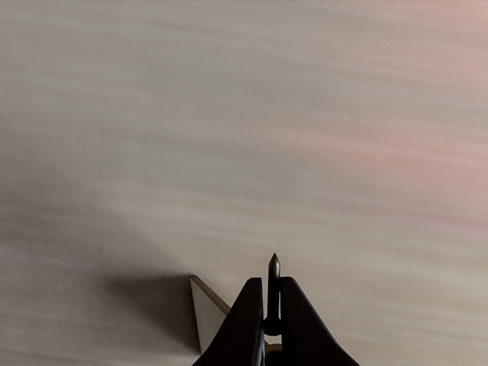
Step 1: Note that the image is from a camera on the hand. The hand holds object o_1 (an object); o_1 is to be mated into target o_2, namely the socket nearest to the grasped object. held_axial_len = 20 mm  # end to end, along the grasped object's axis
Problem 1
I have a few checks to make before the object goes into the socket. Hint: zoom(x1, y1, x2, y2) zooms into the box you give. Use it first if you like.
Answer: zoom(200, 216, 350, 366)
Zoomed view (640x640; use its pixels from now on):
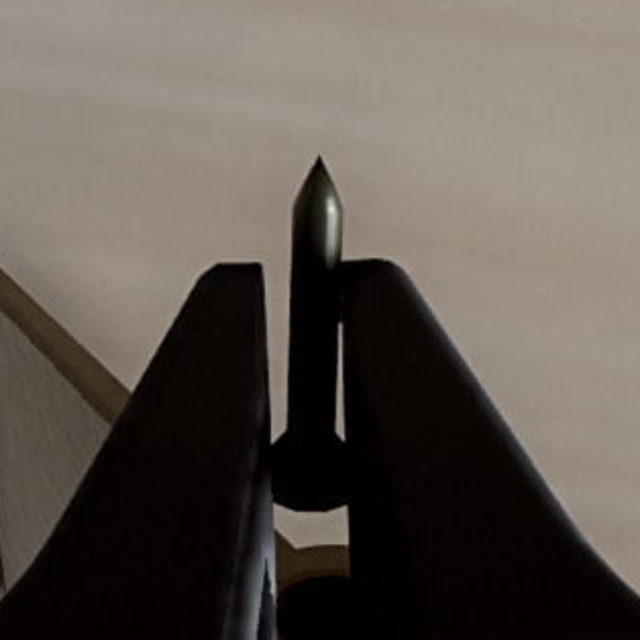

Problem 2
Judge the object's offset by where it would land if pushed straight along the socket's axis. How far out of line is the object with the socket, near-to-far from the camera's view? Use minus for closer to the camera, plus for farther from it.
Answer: -1.8 mm

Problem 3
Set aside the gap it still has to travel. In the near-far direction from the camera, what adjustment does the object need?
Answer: Move it farther from the camera.

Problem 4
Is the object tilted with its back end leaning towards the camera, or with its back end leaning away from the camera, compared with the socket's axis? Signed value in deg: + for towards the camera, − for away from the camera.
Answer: 1

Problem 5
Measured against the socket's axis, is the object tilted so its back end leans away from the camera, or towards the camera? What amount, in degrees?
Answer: 1 degree towards

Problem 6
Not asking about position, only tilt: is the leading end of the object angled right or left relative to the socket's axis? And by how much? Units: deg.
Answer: 6 degrees left

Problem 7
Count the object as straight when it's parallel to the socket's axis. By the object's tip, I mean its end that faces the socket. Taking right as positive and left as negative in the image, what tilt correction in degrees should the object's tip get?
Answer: 6°

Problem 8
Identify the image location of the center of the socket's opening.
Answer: (325, 611)

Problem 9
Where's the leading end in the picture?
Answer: (309, 480)

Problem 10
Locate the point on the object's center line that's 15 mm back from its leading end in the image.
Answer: (316, 240)

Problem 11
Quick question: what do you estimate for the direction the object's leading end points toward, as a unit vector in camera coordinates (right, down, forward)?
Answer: [-0.01, 0.95, 0.30]

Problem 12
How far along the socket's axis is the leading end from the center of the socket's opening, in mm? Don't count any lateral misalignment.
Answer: 10.0 mm

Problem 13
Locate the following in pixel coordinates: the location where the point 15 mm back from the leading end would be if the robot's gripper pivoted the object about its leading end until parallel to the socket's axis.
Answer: (284, 238)

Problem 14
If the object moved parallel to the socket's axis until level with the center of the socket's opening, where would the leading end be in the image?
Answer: (324, 631)
